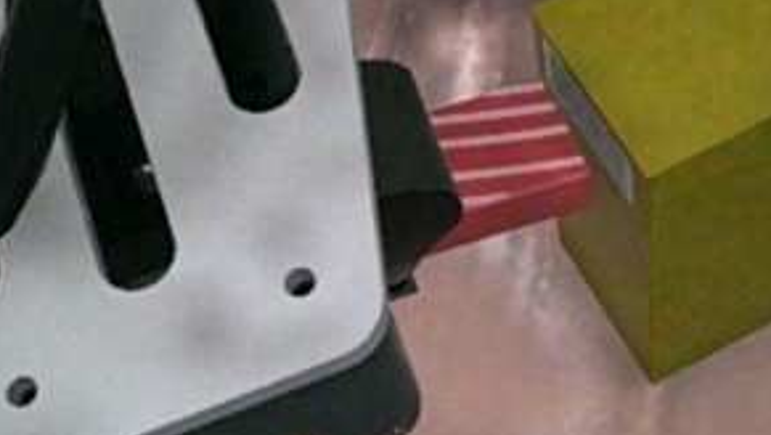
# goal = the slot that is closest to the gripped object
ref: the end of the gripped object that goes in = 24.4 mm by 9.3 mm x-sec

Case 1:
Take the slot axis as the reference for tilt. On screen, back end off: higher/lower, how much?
Higher, 8°
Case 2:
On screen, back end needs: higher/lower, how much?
Lower, 8°
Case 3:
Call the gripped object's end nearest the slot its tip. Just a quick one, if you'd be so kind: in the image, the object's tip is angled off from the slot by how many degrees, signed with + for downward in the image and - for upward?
+8°
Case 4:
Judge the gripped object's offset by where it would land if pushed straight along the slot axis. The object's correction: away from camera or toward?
Away from the camera.
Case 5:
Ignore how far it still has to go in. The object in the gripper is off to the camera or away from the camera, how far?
To the camera, 4.4 mm.
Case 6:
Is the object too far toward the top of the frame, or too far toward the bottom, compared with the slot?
Too far toward the bottom
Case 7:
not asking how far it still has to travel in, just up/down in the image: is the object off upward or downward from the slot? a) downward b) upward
a
